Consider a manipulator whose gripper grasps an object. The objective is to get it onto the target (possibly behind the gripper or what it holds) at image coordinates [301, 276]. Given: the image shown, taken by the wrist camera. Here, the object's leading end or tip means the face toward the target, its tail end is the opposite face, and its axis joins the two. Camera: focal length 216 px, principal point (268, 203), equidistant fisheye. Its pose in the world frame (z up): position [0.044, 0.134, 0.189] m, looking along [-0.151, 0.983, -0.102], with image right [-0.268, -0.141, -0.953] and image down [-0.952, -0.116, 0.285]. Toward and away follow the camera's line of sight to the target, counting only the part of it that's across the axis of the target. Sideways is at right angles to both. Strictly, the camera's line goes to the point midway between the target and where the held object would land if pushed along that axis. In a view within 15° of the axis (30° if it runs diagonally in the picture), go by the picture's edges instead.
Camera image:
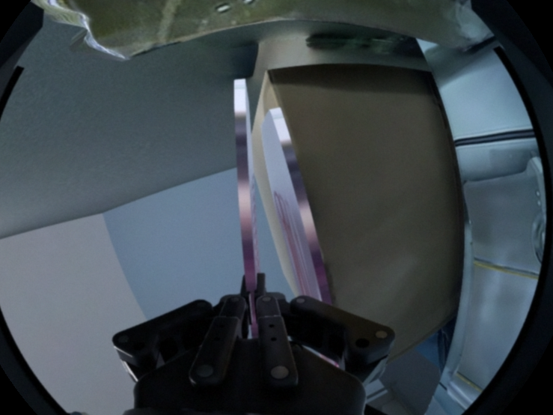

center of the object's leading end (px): (258, 271)
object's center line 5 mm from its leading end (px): (252, 271)
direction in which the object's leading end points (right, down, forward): [1.00, -0.06, 0.03]
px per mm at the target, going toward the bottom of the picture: 1.0
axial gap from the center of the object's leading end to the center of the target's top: 38.1 mm
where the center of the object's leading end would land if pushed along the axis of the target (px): (298, 258)
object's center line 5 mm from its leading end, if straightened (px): (253, 273)
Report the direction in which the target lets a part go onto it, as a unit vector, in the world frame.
[0.00, 0.00, -1.00]
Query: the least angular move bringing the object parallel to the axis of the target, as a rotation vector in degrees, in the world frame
[6, -13, 0]
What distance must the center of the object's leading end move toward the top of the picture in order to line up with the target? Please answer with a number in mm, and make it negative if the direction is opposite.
-17.1
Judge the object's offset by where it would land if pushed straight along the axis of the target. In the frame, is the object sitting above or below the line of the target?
Above
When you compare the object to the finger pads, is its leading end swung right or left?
right
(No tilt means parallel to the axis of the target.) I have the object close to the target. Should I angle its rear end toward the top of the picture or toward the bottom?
Bottom
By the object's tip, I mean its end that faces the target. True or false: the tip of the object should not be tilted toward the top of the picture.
False
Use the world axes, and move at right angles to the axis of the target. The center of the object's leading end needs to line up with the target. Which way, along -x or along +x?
-x
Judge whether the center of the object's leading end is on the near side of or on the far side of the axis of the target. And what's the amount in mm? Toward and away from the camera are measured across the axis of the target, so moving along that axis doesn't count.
Unclear from this view: probably between 38.0 mm to the near side and 10.0 mm to the near side. A closer look or another angle would help.
